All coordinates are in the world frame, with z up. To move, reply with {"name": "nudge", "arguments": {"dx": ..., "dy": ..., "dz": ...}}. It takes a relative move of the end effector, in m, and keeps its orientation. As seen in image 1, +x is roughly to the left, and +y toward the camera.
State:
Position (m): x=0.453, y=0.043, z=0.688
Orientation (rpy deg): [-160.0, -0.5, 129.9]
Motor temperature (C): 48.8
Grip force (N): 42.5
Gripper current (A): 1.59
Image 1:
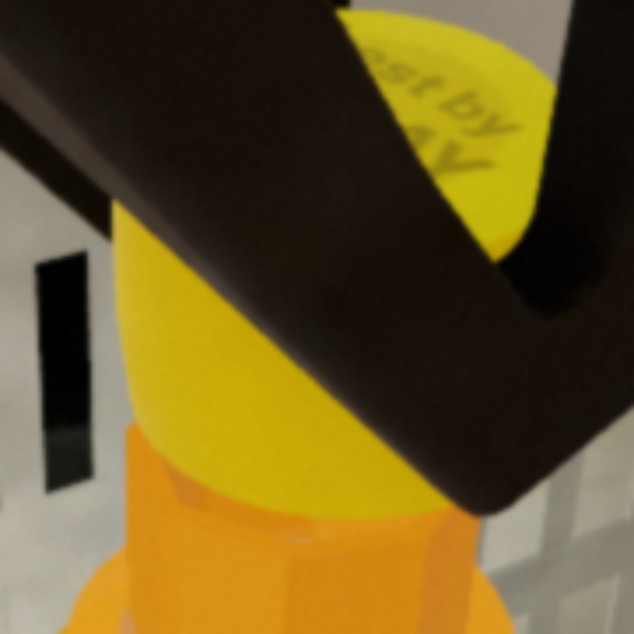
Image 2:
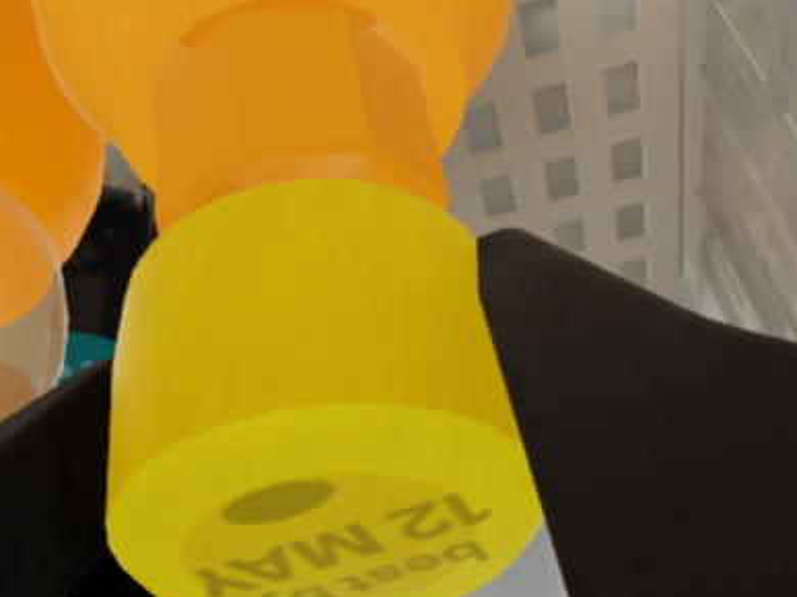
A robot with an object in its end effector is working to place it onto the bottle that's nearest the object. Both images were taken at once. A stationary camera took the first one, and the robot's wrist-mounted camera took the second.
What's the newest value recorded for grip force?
42.5 N
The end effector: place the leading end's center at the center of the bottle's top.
{"name": "nudge", "arguments": {"dx": 0.002, "dy": 0.001, "dz": -0.005}}
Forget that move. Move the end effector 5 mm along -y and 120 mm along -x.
{"name": "nudge", "arguments": {"dx": -0.120, "dy": -0.005, "dz": 0.000}}
